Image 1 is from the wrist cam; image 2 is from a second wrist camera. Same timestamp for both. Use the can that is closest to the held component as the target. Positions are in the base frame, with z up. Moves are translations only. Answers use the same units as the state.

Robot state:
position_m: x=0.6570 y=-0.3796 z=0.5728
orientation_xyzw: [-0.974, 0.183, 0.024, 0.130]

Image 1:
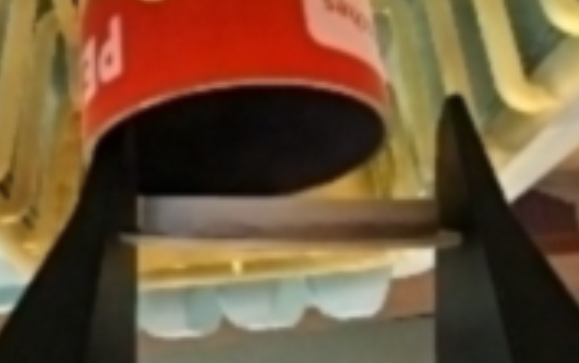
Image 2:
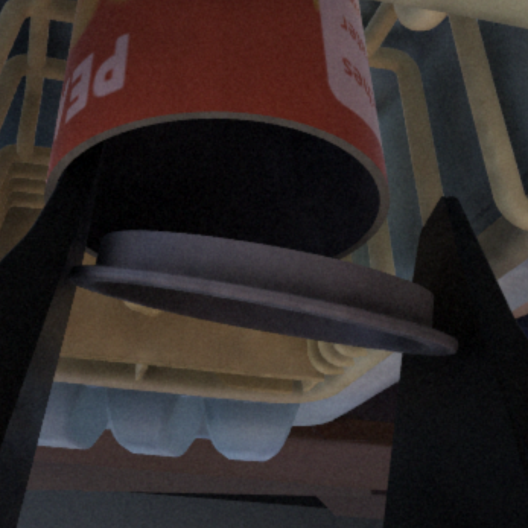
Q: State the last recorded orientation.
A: [-0.974, 0.183, 0.024, 0.130]
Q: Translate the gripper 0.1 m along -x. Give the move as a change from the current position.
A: x=-0.1000 y=0.0000 z=0.0000
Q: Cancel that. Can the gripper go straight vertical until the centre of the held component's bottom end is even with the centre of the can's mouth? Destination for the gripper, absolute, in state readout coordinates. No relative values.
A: x=0.6570 y=-0.3796 z=0.5623
